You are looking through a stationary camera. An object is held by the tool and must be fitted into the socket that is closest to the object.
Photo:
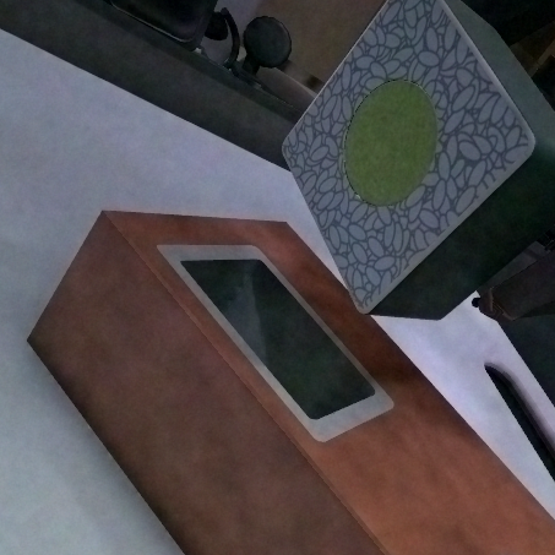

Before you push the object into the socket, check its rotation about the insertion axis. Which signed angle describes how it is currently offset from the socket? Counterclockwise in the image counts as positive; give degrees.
-14°

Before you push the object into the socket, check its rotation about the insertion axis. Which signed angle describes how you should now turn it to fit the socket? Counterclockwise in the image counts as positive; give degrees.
+14°

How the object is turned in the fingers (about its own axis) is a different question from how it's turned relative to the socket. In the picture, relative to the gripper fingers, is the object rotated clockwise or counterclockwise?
It's rotated clockwise.

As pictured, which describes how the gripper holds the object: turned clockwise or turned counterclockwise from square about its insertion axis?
It's held turned clockwise from square.

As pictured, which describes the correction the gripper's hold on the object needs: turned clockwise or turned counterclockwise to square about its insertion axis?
It needs to be turned counterclockwise.

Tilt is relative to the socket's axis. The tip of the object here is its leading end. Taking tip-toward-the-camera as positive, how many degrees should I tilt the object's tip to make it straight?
8 degrees

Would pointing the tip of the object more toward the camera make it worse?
No

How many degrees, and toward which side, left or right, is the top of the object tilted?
5 degrees, right

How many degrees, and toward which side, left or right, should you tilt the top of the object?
5 degrees, left

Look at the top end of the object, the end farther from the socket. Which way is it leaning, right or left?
Right
